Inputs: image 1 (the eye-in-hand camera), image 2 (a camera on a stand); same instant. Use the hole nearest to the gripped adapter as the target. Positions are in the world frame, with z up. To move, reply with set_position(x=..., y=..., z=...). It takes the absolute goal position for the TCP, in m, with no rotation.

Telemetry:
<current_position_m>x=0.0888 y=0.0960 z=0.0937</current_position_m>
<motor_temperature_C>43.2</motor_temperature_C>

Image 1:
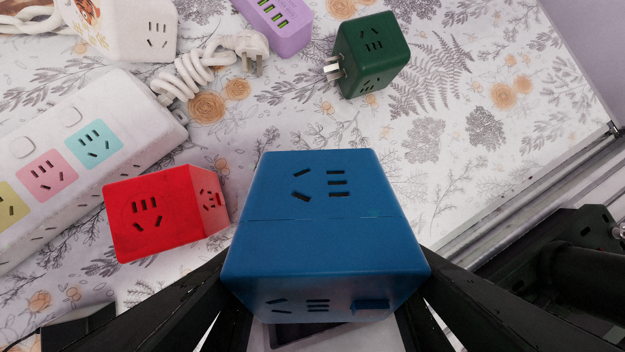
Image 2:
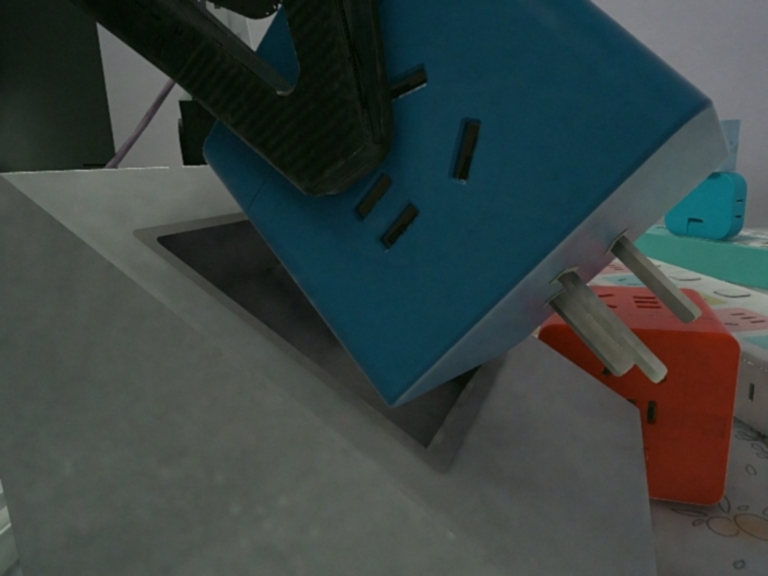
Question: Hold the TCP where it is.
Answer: set_position(x=0.0888, y=0.0960, z=0.0937)
